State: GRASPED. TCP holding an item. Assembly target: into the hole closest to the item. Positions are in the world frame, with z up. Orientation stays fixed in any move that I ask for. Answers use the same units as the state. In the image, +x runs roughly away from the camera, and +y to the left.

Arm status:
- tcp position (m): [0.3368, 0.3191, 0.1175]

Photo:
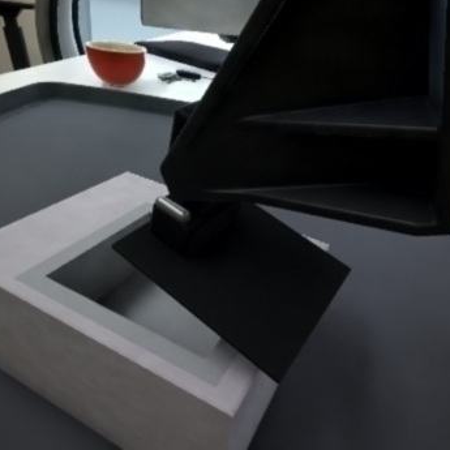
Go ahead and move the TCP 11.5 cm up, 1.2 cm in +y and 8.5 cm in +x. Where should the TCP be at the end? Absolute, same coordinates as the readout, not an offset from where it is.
[0.4218, 0.3311, 0.2325]
